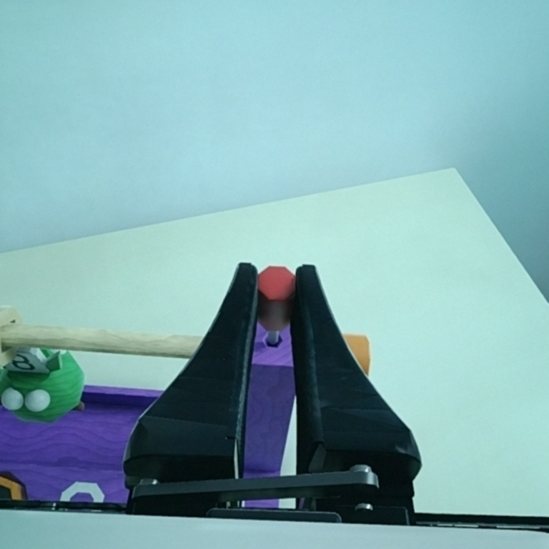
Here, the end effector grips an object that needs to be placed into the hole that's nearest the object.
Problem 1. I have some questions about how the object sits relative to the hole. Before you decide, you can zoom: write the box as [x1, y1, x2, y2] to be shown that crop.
[230, 280, 330, 380]
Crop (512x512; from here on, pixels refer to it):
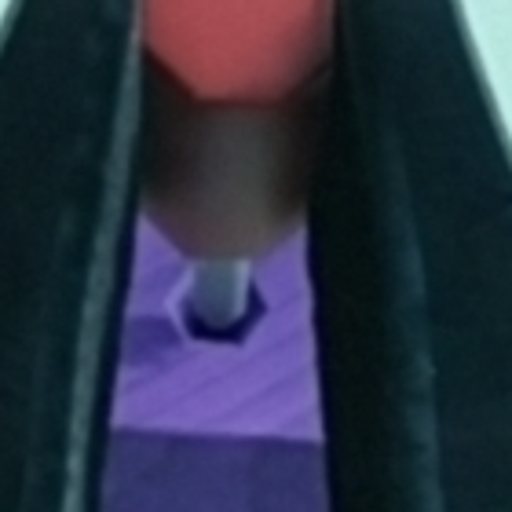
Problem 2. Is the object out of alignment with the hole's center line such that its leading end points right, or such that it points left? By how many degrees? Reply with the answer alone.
0 degrees
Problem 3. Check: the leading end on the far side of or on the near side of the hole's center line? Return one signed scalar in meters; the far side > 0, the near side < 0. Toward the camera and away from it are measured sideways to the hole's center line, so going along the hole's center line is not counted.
-0.0018
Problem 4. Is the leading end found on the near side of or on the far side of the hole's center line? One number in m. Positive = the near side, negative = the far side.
0.0018
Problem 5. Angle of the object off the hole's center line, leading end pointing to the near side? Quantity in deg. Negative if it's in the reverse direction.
-4
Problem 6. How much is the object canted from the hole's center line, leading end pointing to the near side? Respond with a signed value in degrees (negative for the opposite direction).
-4
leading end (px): [217, 316]
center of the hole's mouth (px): [215, 305]
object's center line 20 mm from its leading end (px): [225, 204]
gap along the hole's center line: 0.0017 m
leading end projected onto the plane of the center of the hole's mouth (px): [217, 325]
